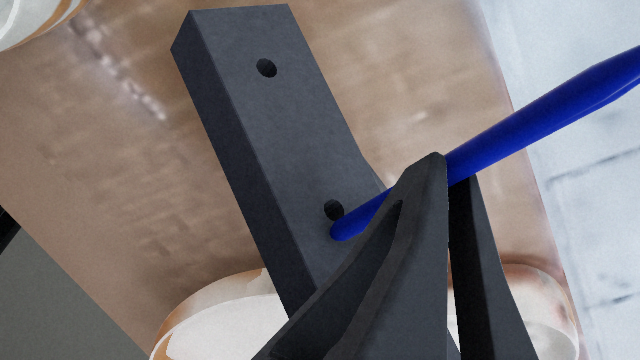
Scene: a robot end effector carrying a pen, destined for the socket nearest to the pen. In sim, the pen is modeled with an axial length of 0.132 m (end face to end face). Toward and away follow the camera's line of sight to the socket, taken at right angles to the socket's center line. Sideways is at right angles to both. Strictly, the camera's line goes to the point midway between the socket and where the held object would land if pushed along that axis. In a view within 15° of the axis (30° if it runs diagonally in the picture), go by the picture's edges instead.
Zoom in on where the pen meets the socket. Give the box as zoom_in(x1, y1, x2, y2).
zoom_in(270, 170, 380, 280)
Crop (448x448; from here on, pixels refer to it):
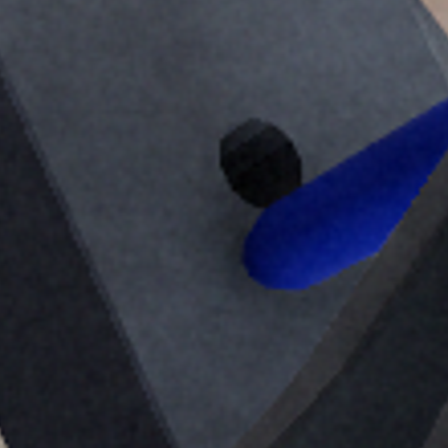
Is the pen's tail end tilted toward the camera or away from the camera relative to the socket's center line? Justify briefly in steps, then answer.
Leading end at (271, 256)
20 mm back along its center line: (382, 194)
If it were straight, that would be at (397, 181)
The difference has a component of 18.7 px toward the camera
At about 9.42 px/mm, that's 18.7 / 9.42 = 2.0 mm
Its tail end leans asin(2.0 / 20) = 6° that way, so its leading end points away from the camera
Final answer: toward
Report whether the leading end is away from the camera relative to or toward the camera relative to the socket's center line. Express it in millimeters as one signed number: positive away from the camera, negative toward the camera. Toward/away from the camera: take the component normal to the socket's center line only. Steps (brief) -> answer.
Leading end at (271, 256), socket at (261, 163)
Gap along the axis ≈ 1.0 mm
Pushed straight in, it lands at (266, 260)
Its miss has a component of 47.7 px toward the camera
Scale that way ≈ 8.89 px/mm
Offset = 47.7 / 8.89 = 5.4 mm
Final answer: -5.4
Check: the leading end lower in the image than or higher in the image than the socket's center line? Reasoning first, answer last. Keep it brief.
Leading end at (271, 256), socket at (261, 163)
Gap along the axis ≈ 1.0 mm
Pushed straight in, it lands at (266, 260)
Its miss has a component of 83.9 px down in the image
Scale that way ≈ 11.17 px/mm
Offset = 83.9 / 11.17 = 7.5 mm
Final answer: lower
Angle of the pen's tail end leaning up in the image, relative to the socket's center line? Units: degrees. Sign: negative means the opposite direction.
-1
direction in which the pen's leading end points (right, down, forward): [-0.42, 0.33, 0.84]
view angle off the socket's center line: 38 degrees
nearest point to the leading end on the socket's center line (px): (267, 160)
